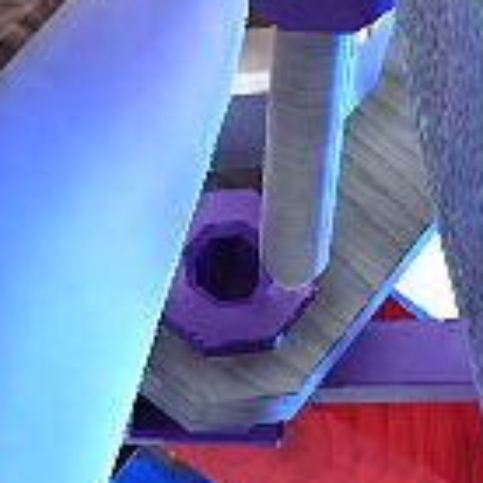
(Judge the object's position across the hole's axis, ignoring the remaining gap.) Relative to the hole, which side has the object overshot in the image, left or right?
Right
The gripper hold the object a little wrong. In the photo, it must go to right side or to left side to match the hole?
Left side
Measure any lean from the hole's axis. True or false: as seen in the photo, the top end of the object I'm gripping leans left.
True
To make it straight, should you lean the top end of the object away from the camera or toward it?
toward
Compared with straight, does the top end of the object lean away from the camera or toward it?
away
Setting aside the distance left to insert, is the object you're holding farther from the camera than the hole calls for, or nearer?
Nearer
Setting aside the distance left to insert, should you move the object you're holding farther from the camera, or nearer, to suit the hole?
Farther
